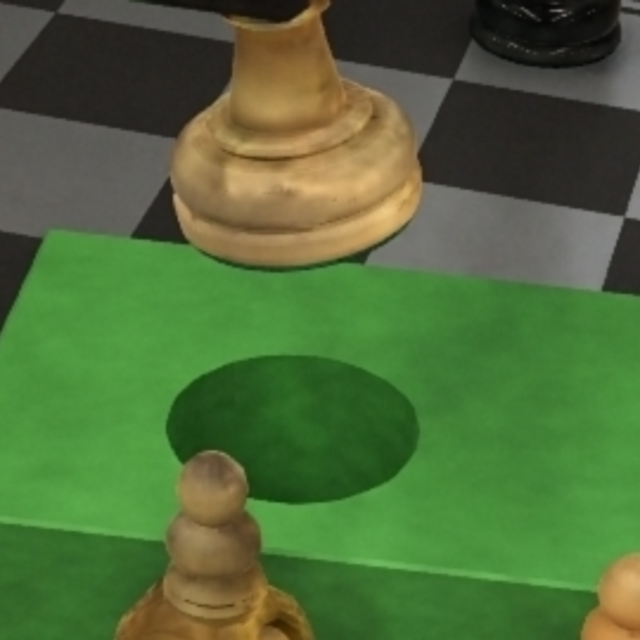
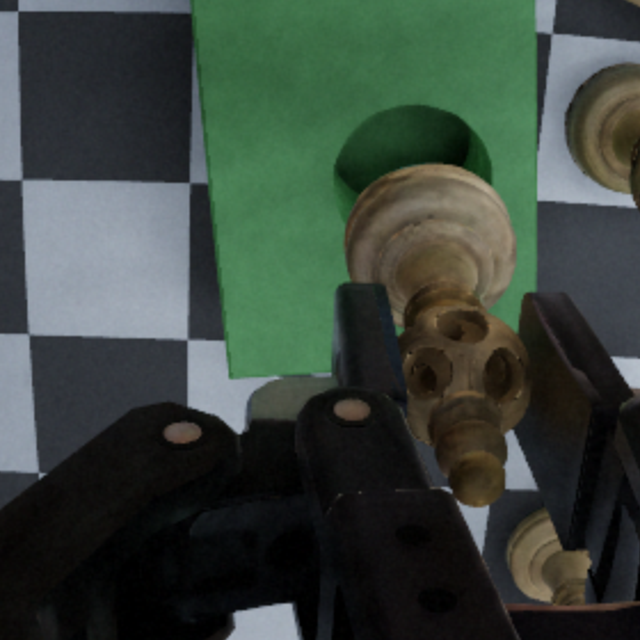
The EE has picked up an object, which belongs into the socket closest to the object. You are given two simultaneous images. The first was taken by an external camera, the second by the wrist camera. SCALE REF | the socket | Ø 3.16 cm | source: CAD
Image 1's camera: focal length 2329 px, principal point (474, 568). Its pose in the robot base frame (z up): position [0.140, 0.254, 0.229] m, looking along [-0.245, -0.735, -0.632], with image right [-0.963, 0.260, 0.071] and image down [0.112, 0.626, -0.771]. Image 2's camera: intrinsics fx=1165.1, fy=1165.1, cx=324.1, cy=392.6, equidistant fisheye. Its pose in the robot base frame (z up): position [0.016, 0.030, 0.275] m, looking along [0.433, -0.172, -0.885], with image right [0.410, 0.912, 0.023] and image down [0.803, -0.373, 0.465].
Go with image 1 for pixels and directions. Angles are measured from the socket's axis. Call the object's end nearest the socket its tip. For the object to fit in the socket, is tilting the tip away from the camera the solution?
Yes

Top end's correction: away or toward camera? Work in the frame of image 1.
toward

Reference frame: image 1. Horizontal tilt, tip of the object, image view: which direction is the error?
Right

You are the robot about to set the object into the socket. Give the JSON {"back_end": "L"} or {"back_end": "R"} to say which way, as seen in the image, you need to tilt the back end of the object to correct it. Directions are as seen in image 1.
{"back_end": "R"}
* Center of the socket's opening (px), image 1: (293, 426)
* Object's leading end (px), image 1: (301, 211)
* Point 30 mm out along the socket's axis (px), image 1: (299, 219)
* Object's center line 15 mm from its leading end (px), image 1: (285, 94)
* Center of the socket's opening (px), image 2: (413, 182)
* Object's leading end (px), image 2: (427, 235)
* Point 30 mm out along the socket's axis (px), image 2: (429, 234)
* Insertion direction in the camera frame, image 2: [-0.02, -0.47, 0.88]
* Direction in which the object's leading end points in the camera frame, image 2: [-0.02, -0.59, 0.81]
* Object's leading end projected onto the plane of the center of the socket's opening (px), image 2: (410, 182)
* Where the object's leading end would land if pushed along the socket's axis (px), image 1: (295, 424)

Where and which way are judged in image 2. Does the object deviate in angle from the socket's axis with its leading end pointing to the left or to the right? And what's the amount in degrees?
3° right

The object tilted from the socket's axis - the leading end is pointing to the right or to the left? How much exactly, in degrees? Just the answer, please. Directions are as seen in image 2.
3° right
